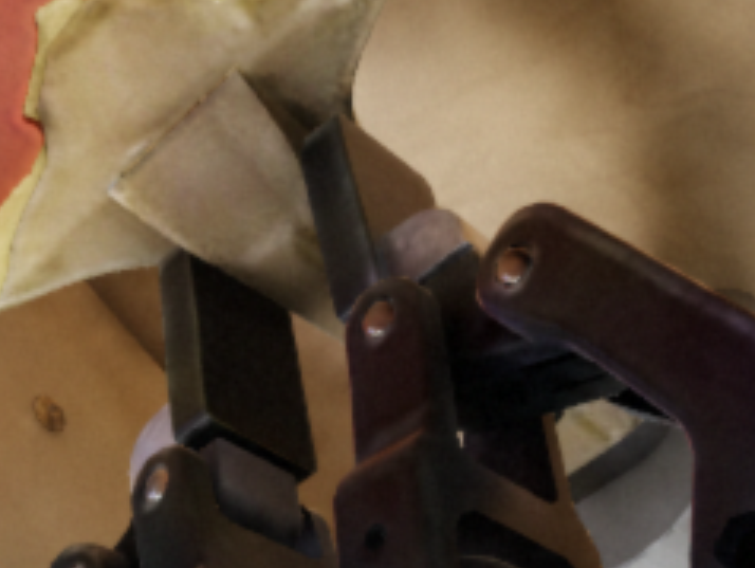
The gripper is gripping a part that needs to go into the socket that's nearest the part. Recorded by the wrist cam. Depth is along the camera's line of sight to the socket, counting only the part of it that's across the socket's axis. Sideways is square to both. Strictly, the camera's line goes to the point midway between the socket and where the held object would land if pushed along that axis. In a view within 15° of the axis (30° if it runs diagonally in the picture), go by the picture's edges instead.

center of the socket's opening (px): (587, 427)
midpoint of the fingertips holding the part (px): (290, 217)
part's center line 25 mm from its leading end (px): (504, 352)
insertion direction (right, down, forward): [0.65, 0.46, 0.60]
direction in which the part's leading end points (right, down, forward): [0.65, 0.48, 0.60]
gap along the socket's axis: 5.1 mm
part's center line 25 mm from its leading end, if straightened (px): (504, 354)
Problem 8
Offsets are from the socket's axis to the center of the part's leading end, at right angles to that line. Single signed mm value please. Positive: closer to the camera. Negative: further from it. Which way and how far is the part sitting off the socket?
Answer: 1.6
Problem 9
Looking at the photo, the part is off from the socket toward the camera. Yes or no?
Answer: Yes
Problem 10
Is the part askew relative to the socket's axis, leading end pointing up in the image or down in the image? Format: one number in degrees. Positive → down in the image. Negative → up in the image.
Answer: 1
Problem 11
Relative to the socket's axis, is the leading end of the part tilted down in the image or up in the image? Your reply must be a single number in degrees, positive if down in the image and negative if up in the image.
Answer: 1
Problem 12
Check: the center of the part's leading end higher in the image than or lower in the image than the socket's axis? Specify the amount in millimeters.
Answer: 2.0 mm higher
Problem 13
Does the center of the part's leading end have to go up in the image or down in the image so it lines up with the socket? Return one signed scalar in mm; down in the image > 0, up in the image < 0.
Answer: 2.0
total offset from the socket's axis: 2.6 mm
